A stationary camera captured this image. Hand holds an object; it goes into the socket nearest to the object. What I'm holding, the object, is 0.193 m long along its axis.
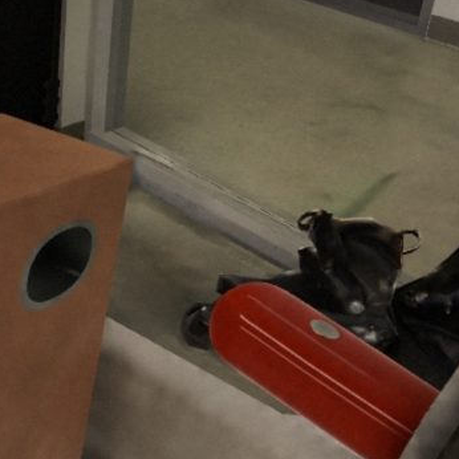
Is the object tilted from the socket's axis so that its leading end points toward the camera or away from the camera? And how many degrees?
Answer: away, 3°

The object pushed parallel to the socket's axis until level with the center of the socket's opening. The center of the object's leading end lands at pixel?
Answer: (70,240)

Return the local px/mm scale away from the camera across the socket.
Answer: 2.8

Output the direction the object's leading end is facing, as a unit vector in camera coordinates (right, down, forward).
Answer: [-0.75, -0.47, 0.46]

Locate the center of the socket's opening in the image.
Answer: (61,263)

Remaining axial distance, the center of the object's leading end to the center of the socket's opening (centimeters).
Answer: 2.9 cm

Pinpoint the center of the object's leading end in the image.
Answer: (221,302)

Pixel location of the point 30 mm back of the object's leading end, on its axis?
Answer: (388,414)

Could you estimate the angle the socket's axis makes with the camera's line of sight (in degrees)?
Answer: 62°

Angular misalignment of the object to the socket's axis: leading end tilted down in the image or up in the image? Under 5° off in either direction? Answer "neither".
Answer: up

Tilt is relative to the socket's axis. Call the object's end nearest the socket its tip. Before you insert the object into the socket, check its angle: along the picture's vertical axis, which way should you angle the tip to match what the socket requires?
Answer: Down
